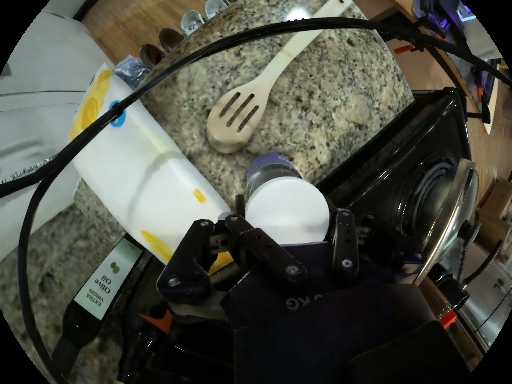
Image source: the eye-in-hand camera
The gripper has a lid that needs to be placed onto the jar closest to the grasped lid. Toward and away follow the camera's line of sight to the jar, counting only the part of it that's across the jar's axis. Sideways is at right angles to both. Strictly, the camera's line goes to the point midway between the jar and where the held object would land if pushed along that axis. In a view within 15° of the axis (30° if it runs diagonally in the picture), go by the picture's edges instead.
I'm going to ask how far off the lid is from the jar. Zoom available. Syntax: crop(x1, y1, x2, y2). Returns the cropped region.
crop(200, 140, 350, 290)
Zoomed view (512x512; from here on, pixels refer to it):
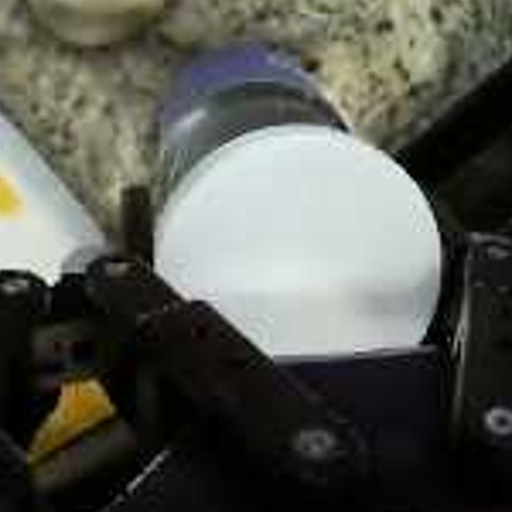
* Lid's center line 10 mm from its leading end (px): [303, 285]
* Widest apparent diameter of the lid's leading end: 286 px
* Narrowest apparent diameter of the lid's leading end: 265 px
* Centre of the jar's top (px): [268, 204]
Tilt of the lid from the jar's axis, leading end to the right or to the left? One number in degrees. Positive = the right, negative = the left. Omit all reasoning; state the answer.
-5
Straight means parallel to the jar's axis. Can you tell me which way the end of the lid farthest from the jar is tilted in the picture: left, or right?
Right
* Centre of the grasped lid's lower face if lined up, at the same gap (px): [299, 284]
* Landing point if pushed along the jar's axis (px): [263, 192]
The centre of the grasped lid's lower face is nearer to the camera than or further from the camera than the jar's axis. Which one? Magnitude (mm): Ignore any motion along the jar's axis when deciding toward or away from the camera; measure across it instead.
Nearer, 4.0 mm
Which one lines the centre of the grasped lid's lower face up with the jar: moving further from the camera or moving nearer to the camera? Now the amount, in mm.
Further, 4.0 mm
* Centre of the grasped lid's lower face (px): [293, 270]
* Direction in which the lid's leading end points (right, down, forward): [-0.07, -0.18, 0.98]
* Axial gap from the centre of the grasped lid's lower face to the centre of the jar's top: 45.1 mm
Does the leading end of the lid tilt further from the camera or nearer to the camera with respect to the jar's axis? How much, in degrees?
Further, 10°
